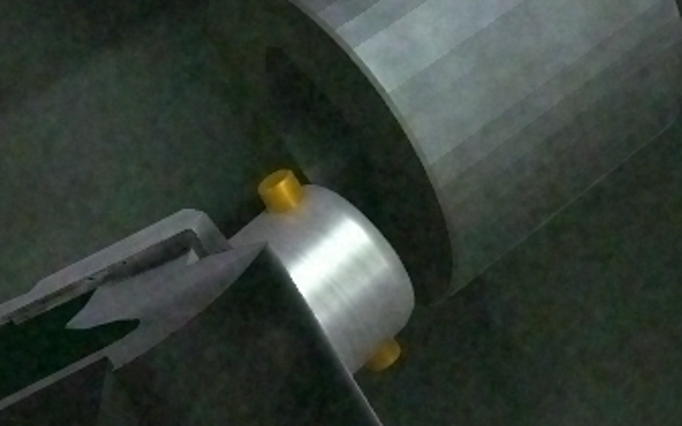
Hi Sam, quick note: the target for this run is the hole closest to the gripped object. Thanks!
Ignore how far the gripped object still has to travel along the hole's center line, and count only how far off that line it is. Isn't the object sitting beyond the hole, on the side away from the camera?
No
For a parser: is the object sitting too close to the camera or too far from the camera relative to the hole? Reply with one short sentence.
It is too close to the camera.
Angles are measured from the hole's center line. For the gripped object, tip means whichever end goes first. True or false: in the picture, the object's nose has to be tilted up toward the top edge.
False
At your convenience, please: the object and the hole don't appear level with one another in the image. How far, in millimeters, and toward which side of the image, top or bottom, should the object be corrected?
Toward the top, 11.7 mm
